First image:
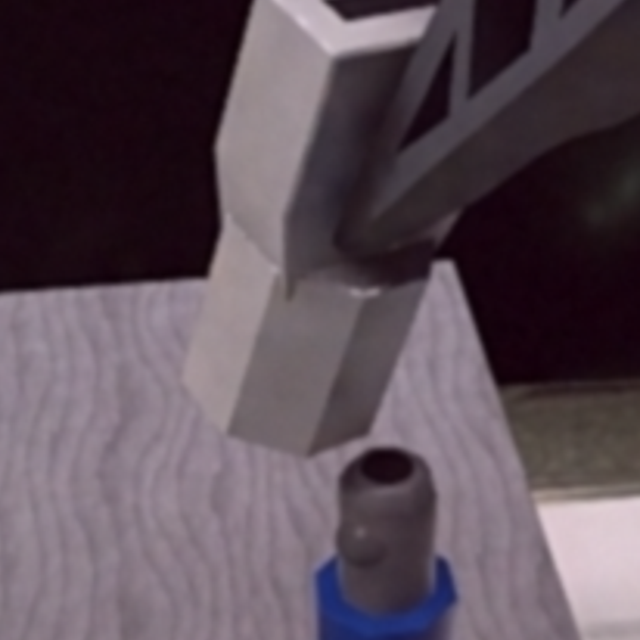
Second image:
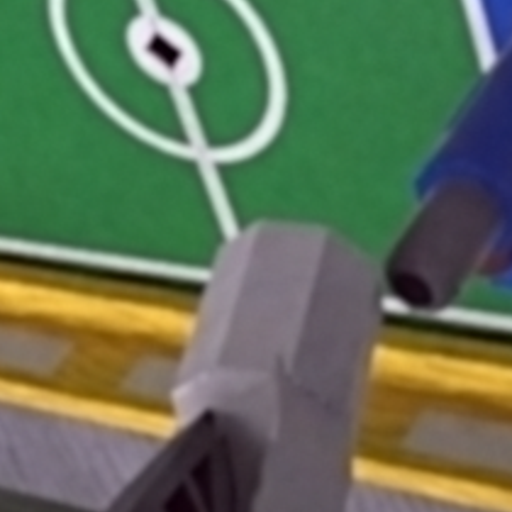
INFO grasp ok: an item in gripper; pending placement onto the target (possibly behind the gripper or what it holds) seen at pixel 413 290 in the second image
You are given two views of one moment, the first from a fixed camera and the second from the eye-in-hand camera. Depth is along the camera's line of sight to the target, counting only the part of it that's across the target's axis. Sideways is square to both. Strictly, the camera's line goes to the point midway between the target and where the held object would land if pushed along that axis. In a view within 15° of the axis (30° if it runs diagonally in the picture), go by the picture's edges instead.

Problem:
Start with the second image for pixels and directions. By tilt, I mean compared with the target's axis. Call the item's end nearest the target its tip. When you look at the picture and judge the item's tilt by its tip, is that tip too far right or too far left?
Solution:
The tip is too far left.
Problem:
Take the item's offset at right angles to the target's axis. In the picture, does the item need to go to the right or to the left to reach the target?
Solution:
It needs to go to the right.
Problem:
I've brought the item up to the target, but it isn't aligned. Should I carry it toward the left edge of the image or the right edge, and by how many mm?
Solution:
The right edge, 10 mm
